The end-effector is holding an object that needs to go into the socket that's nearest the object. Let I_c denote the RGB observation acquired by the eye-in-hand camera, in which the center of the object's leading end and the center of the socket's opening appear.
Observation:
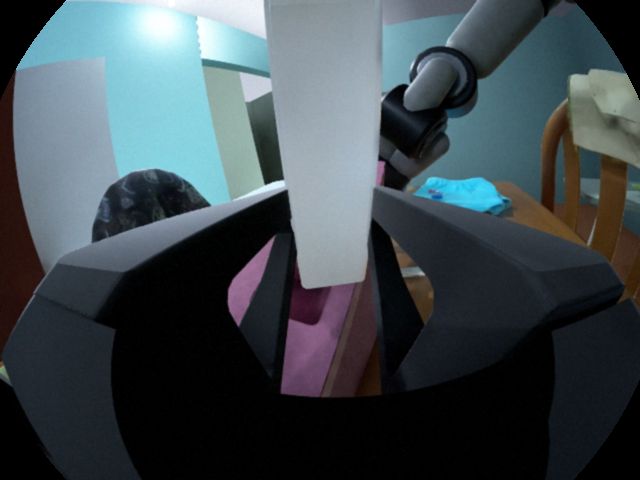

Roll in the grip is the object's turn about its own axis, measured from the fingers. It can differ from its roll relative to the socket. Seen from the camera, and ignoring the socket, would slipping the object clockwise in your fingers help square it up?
Yes
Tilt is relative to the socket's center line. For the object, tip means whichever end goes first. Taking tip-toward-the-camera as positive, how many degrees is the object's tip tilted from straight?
2 degrees
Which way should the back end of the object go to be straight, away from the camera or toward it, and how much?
Toward the camera, 2 degrees.
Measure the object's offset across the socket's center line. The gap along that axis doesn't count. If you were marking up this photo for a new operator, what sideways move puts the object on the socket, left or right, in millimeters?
Left, 17.3 mm
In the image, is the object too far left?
No
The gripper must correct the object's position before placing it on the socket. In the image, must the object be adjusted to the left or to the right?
To the left
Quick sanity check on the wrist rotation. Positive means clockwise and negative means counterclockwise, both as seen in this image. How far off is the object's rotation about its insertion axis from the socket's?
-27°
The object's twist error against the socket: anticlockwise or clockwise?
The twist error is anticlockwise.
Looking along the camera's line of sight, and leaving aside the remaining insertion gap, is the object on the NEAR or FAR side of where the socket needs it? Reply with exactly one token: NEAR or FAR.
FAR
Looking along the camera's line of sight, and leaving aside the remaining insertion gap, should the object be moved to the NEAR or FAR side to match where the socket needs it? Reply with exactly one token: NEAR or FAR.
NEAR
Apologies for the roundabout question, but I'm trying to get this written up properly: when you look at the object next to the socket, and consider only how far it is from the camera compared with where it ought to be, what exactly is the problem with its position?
It's too far from the camera
